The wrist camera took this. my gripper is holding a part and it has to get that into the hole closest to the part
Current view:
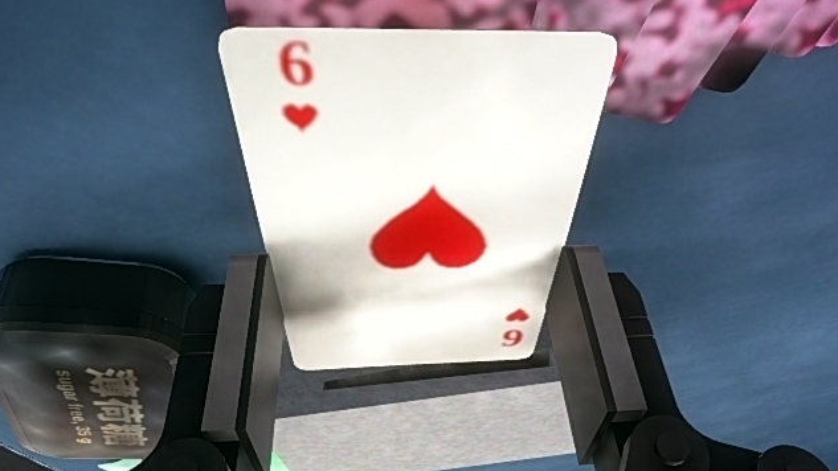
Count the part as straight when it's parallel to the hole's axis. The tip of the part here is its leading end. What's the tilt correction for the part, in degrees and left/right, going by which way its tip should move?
9° right
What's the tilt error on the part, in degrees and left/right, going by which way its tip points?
9° left
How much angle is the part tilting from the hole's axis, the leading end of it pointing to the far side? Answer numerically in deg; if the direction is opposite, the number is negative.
-1
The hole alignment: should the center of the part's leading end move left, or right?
right
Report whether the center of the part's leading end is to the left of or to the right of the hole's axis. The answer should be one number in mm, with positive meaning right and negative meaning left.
-4.6
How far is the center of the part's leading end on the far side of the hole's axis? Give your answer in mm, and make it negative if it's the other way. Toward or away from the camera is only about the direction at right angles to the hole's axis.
-5.9
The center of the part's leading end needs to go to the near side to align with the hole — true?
no
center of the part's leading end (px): (415, 364)
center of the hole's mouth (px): (436, 370)
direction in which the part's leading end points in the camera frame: [-0.05, 0.63, 0.78]
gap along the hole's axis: 15.9 mm
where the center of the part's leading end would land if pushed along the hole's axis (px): (424, 394)
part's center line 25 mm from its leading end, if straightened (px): (397, 305)
